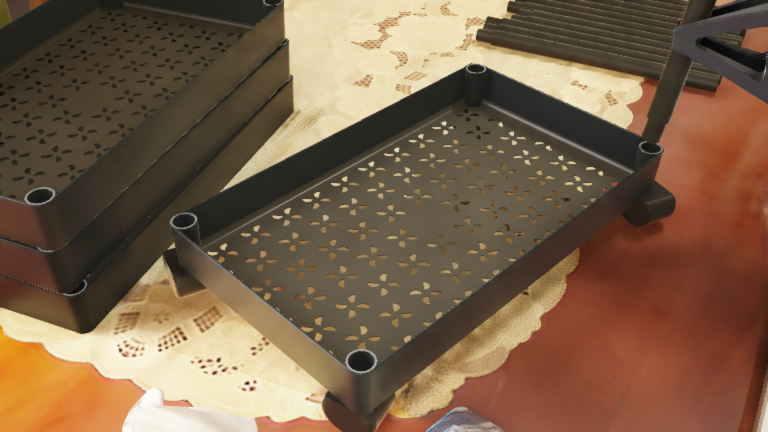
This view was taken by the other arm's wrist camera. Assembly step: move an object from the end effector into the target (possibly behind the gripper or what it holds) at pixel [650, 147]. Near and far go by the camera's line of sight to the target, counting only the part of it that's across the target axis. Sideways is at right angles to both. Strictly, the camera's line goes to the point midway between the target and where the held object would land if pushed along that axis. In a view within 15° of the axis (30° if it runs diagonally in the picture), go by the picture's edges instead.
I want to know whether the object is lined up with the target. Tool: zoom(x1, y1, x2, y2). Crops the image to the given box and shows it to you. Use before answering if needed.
zoom(590, 70, 690, 170)
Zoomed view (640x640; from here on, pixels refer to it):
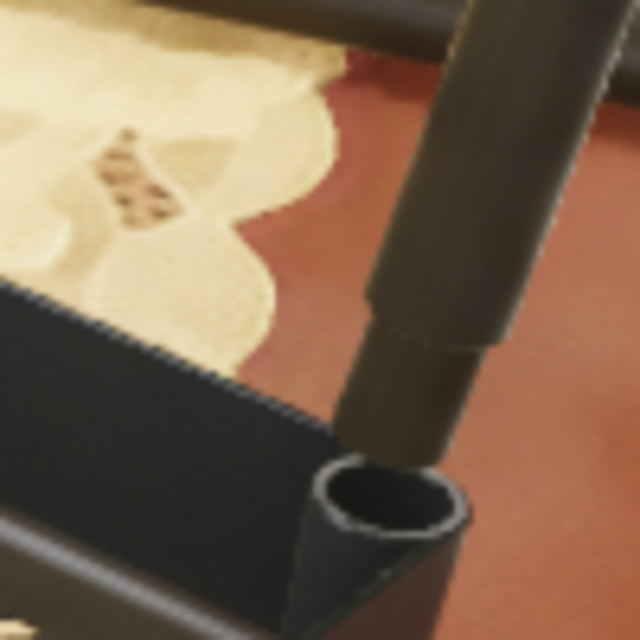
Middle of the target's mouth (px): (389, 496)
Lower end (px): (387, 441)
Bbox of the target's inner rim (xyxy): [328, 463, 451, 530]
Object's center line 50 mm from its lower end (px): (532, 53)
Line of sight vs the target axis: 58 deg
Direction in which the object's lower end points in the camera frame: [-0.12, 0.79, 0.60]
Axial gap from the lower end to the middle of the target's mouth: 8 mm
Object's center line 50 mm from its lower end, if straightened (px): (483, 56)
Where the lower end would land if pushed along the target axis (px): (372, 502)
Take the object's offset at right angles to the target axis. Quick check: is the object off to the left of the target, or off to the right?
It's off to the left.
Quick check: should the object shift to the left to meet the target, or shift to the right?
It should shift to the right.
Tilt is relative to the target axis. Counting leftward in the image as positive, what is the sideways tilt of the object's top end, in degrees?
-6°
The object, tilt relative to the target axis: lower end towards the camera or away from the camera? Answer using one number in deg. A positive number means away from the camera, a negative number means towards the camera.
-4
